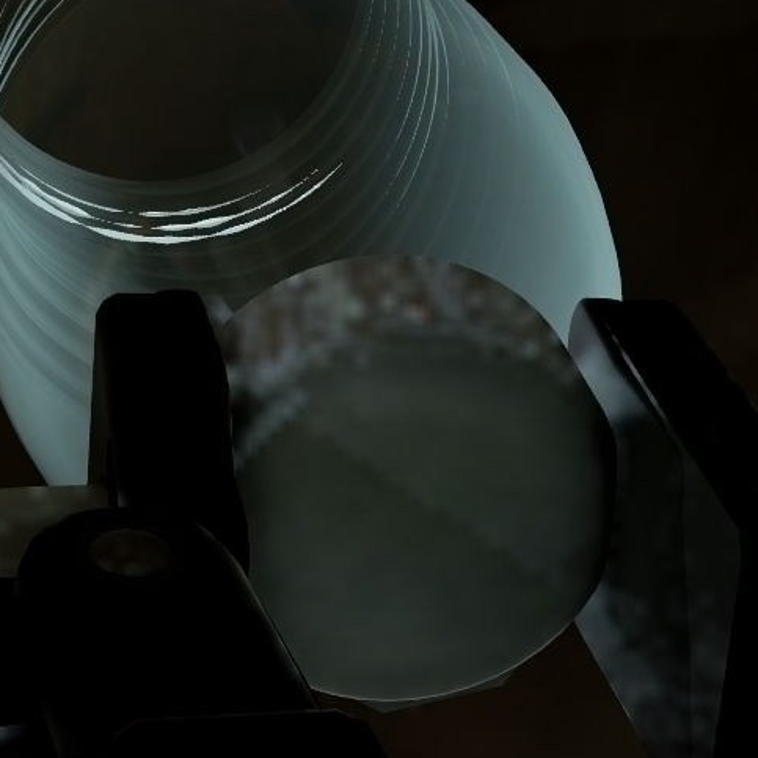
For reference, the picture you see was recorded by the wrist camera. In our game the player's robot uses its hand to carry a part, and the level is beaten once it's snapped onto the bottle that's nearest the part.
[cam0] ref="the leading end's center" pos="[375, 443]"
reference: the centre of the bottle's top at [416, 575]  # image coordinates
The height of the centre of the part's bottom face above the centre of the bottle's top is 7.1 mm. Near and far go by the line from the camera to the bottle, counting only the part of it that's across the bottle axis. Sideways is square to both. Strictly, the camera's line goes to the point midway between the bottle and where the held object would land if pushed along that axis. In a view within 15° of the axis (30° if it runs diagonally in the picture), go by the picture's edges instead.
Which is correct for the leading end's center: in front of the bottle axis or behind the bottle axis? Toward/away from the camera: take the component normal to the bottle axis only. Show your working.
Leading end at [375, 443], bottle at [416, 575]
Gap along the axis ≈ 7.1 mm
Pushed straight on, it lands at [357, 402]
Its miss has a component of 182.1 px toward the viewer
Scale that way ≈ 11.77 px/mm
Offset = 182.1 / 11.77 = 15.5 mm
So: in front

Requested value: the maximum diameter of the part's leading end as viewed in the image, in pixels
422

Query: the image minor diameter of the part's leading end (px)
364

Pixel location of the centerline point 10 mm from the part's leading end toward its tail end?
[400, 511]

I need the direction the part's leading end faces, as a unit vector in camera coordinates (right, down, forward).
[0.02, -0.40, 0.91]
